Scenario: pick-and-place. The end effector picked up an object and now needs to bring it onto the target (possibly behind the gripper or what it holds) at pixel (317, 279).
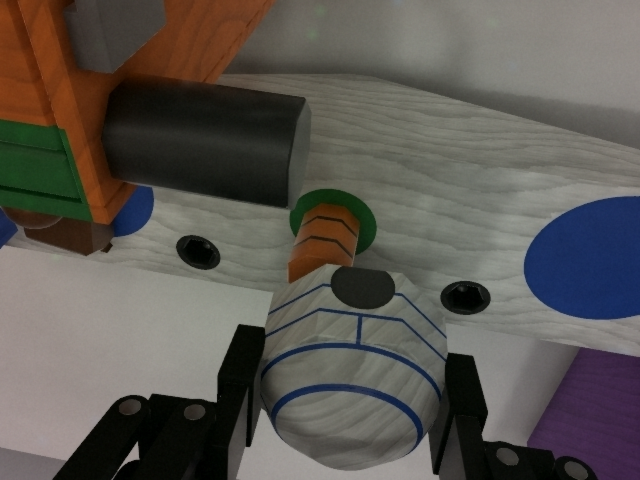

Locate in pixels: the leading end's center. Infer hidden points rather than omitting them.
(354, 326)
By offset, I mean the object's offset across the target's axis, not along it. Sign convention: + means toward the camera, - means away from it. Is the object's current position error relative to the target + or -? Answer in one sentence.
The error is -.
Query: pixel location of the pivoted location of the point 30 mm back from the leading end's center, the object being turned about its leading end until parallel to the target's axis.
(333, 447)
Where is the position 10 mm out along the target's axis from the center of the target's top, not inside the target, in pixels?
(309, 310)
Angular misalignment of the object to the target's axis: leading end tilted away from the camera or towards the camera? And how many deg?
0°
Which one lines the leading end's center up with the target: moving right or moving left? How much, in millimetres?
left, 11 mm
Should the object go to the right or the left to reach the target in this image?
The left
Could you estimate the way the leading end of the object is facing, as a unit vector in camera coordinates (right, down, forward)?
[0.12, -0.65, 0.75]
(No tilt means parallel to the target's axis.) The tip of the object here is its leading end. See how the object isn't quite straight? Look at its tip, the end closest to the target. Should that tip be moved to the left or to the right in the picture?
Right
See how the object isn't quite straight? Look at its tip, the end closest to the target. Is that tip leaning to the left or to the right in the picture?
Left
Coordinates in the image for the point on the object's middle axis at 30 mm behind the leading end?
(343, 450)
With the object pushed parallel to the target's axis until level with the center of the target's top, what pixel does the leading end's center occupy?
(359, 297)
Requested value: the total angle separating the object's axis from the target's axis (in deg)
4°
